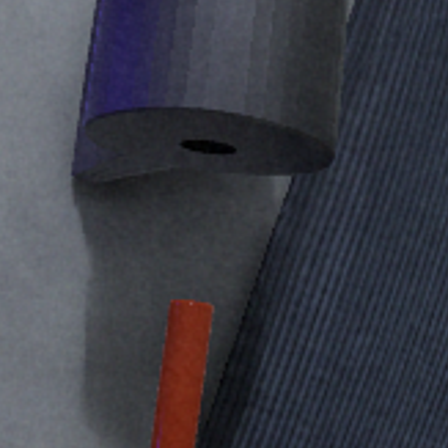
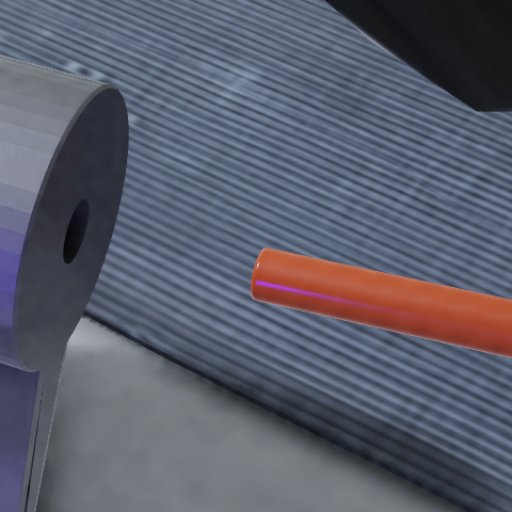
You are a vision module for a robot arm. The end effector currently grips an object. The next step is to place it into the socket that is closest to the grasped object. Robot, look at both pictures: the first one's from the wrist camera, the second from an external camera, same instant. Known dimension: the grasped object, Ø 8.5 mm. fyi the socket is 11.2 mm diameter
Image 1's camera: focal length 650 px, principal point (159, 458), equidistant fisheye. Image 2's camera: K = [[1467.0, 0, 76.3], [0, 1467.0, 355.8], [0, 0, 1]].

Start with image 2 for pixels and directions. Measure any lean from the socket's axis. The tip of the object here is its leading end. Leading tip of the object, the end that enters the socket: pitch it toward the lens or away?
Toward the lens
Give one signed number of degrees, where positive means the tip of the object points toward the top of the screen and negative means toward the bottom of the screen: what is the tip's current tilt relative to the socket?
-4
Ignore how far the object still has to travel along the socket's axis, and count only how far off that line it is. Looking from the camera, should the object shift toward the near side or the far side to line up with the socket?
Far side
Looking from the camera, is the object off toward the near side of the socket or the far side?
Near side
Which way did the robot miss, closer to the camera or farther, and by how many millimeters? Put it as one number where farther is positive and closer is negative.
-1.8 mm
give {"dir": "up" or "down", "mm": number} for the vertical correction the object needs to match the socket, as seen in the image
{"dir": "down", "mm": 1.8}
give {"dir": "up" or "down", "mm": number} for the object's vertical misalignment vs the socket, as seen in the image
{"dir": "up", "mm": 1.8}
